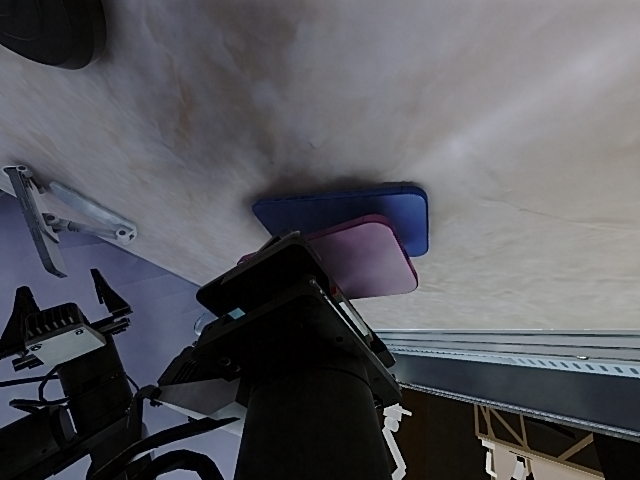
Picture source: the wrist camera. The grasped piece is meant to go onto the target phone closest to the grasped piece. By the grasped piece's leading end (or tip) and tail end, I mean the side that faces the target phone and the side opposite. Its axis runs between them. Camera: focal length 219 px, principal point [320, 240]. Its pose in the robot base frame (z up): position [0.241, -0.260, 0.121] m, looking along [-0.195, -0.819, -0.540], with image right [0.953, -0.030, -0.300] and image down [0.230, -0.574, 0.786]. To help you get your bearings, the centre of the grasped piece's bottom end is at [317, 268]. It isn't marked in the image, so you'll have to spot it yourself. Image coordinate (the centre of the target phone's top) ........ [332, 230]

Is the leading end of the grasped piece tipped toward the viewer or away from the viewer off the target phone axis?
Away

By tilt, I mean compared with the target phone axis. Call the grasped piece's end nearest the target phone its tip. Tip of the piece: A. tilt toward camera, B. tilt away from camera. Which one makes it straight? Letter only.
A

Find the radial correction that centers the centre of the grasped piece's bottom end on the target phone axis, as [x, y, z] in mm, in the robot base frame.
[4.1, 16.2, 0.0]

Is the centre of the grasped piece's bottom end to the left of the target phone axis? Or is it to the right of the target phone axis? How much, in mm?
1 mm left

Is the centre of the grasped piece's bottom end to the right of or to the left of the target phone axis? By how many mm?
1 mm left

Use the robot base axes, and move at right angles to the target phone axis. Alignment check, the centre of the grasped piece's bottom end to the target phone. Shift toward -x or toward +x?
+x

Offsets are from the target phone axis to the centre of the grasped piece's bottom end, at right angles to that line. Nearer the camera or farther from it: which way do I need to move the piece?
Nearer the camera.

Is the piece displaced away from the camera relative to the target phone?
Yes

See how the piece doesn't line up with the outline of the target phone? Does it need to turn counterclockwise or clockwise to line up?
clockwise

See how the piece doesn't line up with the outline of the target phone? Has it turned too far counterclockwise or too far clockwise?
counterclockwise

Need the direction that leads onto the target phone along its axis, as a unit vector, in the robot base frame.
[0.00, 0.00, -1.00]

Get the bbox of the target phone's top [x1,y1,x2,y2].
[245, 191, 428, 259]

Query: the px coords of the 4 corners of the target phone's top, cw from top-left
[245, 204], [427, 191], [428, 259], [282, 250]

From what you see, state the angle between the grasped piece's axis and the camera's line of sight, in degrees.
52

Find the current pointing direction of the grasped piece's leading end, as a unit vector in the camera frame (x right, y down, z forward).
[0.27, -0.65, 0.71]

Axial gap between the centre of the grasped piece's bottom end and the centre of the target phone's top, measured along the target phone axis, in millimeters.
31 mm

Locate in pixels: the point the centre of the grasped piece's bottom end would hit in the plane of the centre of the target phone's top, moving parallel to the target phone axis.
[328, 240]
